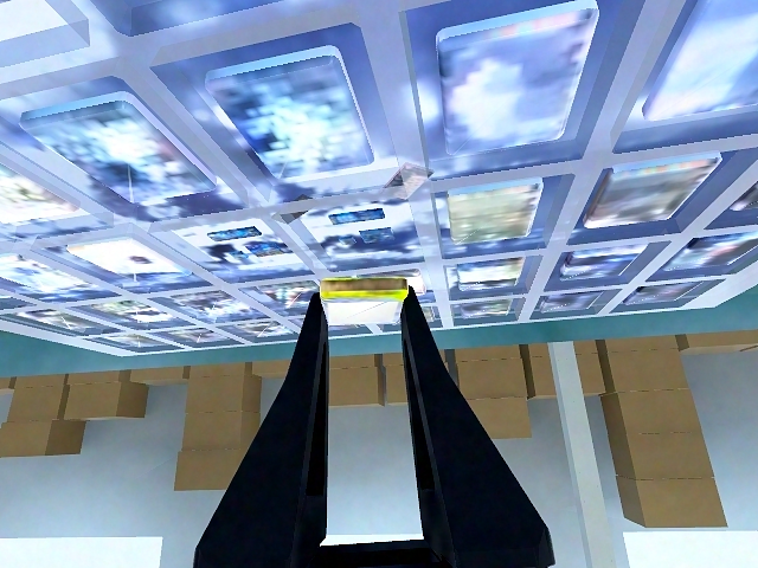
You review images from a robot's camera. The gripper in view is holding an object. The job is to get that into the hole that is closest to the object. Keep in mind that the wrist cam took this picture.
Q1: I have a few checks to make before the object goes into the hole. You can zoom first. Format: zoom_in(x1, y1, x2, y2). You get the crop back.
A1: zoom_in(240, 130, 500, 390)
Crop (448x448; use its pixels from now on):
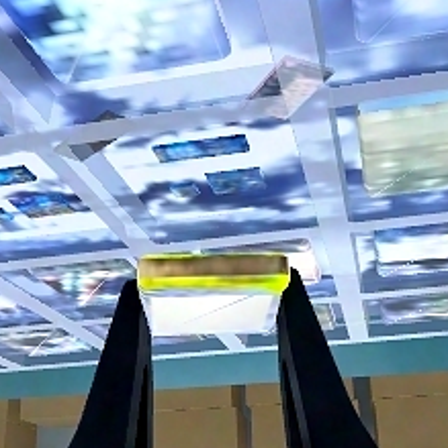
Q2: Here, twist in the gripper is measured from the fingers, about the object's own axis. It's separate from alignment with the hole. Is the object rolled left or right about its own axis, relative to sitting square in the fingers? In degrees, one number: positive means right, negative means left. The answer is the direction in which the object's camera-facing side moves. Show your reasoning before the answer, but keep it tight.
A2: Across its leading end, its midline runs from (142, 286) to (279, 283)
Square in the fingers, that would run from (142, 287) to (279, 281)
So it's rolled about 3° right
Final answer: 3
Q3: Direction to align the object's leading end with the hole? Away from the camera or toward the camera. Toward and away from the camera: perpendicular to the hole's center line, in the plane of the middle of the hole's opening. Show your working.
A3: Leading end at (211, 284), hole at (209, 191)
Gap along the axis ≈ 15.8 mm
Pushed straight in, it lands at (209, 209)
Its miss has a component of 18.4 px away from the camera
Scale that way ≈ 2.18 px/mm
Offset = 18.4 / 2.18 = 8.4 mm
Final answer: toward
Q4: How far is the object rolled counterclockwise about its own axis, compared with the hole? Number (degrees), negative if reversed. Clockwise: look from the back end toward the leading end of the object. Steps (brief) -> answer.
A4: Across its leading end, its midline runs from (142, 286) to (279, 283)
Matched to the hole, that would run from (145, 292) to (279, 276)
So it's rolled about 15° clockwise
Final answer: -15
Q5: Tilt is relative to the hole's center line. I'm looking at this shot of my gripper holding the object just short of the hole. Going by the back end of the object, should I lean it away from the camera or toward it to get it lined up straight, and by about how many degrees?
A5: Away from the camera, 2°
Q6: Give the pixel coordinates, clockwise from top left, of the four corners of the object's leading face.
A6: (136, 253), (290, 250), (270, 309), (146, 312)
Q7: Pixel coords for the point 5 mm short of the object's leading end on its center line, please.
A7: (212, 309)
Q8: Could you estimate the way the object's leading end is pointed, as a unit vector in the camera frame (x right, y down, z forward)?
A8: [-0.05, -0.93, 0.37]
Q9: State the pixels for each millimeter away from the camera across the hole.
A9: 2.3
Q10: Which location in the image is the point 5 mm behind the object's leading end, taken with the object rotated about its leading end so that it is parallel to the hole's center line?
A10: (211, 309)
